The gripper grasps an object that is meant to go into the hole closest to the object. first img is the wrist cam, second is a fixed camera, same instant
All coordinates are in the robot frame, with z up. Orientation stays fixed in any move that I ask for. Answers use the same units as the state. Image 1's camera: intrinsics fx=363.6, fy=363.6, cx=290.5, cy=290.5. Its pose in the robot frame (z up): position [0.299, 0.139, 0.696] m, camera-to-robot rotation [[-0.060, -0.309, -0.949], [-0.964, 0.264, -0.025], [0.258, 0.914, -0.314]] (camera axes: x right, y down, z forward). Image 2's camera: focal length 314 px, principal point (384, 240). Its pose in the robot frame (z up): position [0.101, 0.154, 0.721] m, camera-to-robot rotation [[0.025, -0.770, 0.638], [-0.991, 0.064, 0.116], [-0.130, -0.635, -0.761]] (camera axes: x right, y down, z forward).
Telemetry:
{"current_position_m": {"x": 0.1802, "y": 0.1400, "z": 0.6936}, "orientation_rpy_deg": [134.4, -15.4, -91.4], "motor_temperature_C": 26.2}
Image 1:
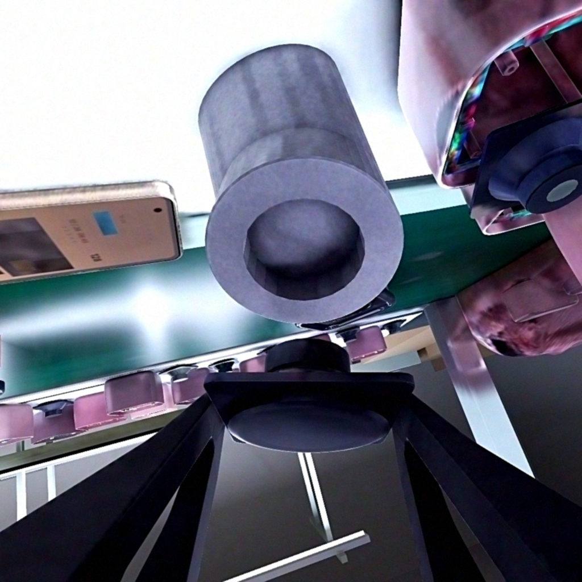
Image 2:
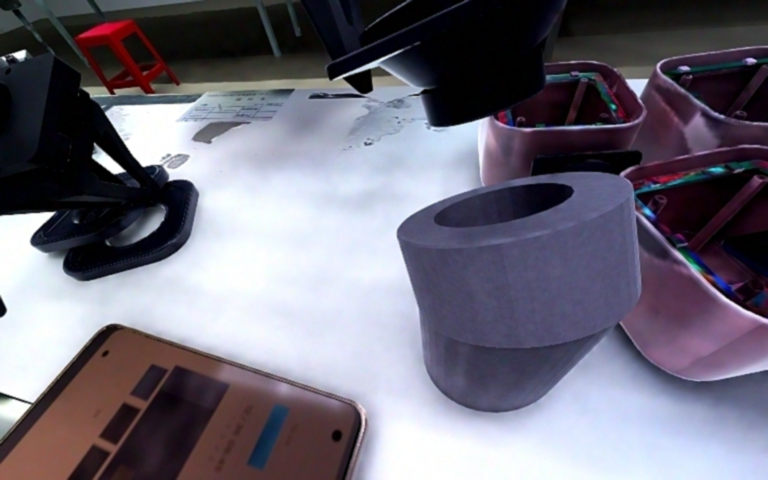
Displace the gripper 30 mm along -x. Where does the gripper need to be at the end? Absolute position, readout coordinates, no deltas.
{"x": 0.1502, "y": 0.1400, "z": 0.6936}

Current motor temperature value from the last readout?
26.2 C
